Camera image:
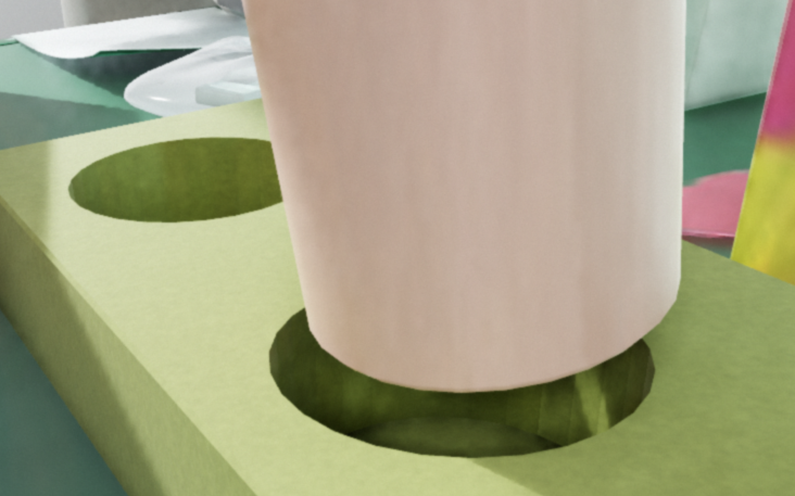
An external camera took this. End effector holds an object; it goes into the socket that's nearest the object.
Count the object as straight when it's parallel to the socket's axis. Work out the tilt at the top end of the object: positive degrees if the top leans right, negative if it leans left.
-8°

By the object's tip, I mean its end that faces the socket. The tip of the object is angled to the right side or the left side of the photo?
It is angled to the right side.

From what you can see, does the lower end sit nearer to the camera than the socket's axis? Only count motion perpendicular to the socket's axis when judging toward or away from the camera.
No

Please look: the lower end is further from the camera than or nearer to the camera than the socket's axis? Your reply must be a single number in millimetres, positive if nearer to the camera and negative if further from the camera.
-2

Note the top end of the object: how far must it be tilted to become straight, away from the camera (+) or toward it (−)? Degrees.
3°

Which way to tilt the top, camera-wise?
Away from the camera.
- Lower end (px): [485, 296]
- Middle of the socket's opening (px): [455, 350]
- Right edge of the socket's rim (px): [653, 359]
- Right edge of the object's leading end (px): [678, 280]
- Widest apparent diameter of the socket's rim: 383 px
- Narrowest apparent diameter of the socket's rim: 184 px
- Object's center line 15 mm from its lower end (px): [471, 154]
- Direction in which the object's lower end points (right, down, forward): [0.21, 0.82, 0.53]
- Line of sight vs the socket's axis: 61°
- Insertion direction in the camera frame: [0.06, 0.85, 0.52]
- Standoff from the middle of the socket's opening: 5 mm
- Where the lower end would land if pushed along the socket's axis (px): [482, 343]
